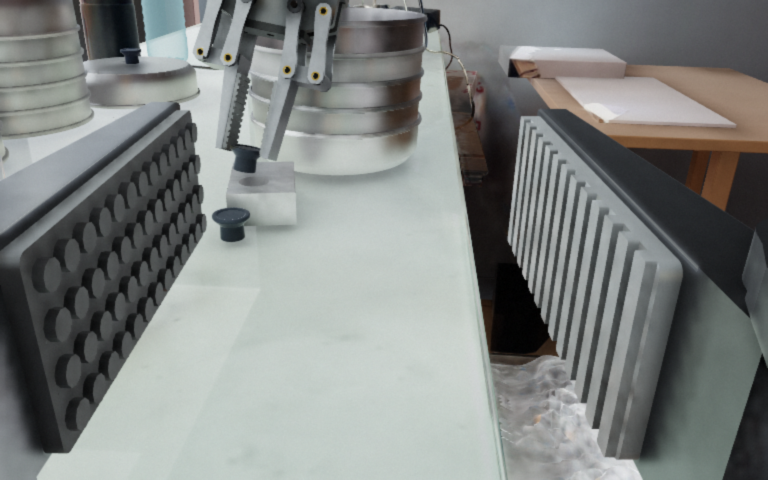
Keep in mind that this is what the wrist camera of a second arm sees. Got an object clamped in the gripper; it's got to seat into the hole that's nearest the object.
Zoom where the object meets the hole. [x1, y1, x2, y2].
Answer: [190, 120, 290, 220]
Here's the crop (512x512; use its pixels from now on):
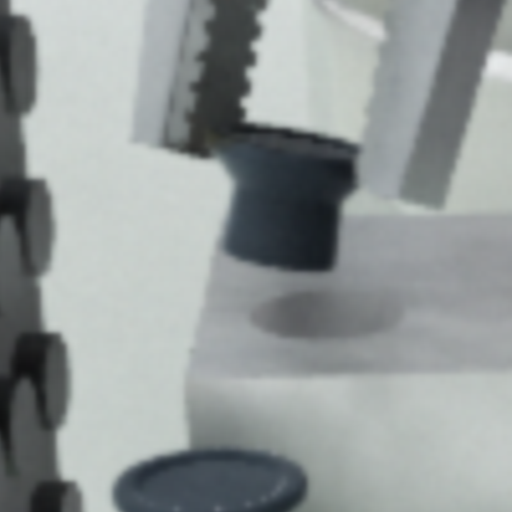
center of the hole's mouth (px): [327, 314]
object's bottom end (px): [277, 258]
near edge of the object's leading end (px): [279, 270]
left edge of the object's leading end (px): [219, 249]
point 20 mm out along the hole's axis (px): [319, 176]
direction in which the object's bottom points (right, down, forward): [-0.20, 0.95, 0.25]
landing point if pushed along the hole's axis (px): [280, 295]
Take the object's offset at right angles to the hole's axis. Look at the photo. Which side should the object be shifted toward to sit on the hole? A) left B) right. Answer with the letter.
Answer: B
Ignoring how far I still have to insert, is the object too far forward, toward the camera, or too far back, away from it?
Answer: It's too far back.
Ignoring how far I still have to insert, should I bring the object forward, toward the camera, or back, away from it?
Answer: I should bring it forward.
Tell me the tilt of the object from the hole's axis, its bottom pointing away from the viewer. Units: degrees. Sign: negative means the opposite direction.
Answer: -8
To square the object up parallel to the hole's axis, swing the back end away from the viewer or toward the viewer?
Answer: toward
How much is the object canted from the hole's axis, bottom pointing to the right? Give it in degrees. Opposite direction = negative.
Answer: -12
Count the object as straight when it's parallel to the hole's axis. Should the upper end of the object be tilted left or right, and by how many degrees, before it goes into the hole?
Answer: Left, 12 degrees
